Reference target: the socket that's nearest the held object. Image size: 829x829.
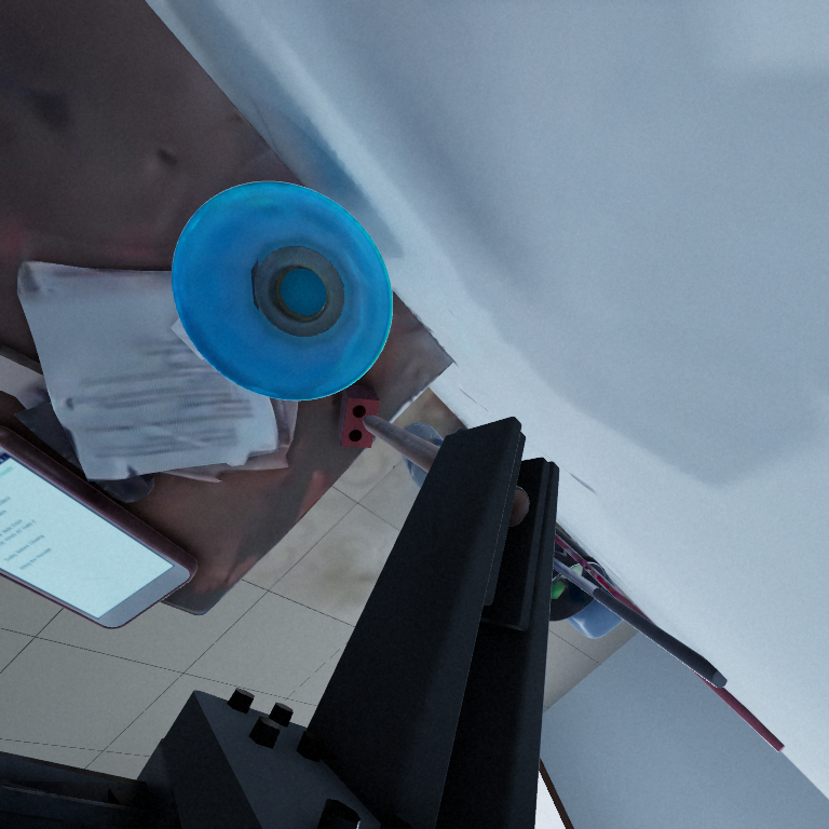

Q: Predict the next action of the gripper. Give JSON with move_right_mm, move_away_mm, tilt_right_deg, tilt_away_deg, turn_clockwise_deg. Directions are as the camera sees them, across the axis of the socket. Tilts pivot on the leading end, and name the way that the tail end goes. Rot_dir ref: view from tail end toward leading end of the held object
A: {"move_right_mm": -1.2, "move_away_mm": -1.5, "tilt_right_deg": -10, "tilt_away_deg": 11, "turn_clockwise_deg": 0}
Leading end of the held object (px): (363, 418)
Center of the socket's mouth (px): (359, 411)
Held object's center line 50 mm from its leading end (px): (389, 433)
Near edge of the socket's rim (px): (357, 405)
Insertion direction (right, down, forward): [-0.28, -0.38, 0.88]
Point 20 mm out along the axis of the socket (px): (363, 424)
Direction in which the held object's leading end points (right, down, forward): [-0.39, -0.14, 0.91]
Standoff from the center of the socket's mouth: 8.9 mm
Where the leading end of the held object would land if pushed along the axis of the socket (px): (361, 412)
